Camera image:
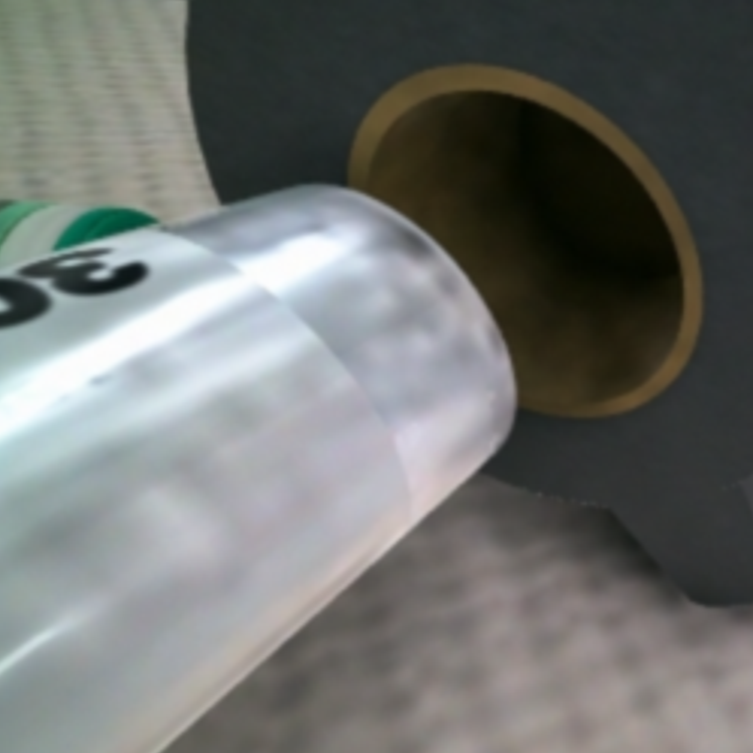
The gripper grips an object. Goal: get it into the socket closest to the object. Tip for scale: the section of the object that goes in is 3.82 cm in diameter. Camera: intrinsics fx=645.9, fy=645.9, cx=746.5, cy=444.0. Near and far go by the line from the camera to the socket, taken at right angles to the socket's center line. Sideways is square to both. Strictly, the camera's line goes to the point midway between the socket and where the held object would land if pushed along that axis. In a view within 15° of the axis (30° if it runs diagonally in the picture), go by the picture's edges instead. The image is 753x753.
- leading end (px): (397, 335)
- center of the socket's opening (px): (525, 272)
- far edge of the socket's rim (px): (440, 346)
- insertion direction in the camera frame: [0.20, -0.64, 0.74]
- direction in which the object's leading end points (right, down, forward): [0.37, -0.56, 0.74]
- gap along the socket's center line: 5.1 mm
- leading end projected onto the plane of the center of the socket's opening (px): (420, 315)
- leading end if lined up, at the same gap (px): (505, 292)
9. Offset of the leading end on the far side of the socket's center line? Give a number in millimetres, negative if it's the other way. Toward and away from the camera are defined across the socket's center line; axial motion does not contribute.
17.6
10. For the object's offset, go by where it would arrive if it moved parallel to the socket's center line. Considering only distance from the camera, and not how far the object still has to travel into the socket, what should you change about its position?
Move it closer to the camera
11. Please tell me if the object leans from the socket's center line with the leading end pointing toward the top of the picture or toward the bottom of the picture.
down
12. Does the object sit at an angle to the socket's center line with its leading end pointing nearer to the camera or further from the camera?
nearer
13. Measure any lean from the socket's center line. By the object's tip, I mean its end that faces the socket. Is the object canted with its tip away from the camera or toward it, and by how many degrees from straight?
Tip toward the camera, 6°
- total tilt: 11°
